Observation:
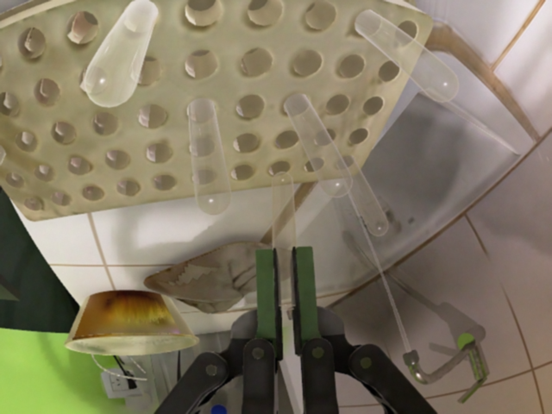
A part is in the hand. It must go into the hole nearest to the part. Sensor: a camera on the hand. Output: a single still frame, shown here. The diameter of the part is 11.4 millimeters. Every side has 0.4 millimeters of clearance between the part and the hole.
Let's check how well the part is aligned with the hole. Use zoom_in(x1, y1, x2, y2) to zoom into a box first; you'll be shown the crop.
zoom_in(220, 130, 330, 240)
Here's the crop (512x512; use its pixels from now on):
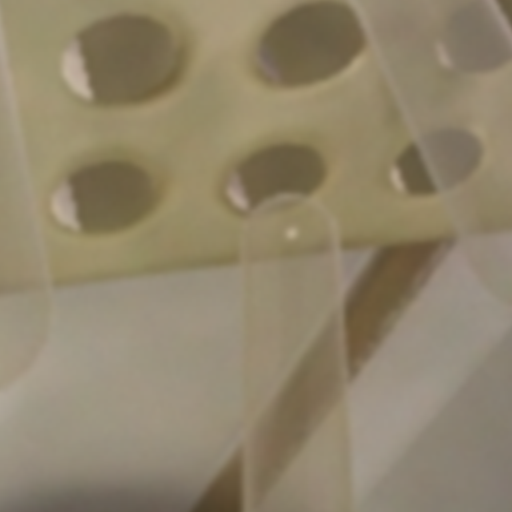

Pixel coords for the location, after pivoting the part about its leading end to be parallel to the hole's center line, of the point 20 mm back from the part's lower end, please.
[337, 341]

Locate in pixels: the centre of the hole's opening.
[277, 178]

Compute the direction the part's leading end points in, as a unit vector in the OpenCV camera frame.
[-0.01, -0.85, 0.52]

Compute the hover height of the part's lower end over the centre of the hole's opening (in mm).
4.0

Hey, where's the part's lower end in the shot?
[288, 204]

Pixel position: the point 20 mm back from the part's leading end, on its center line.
[293, 348]
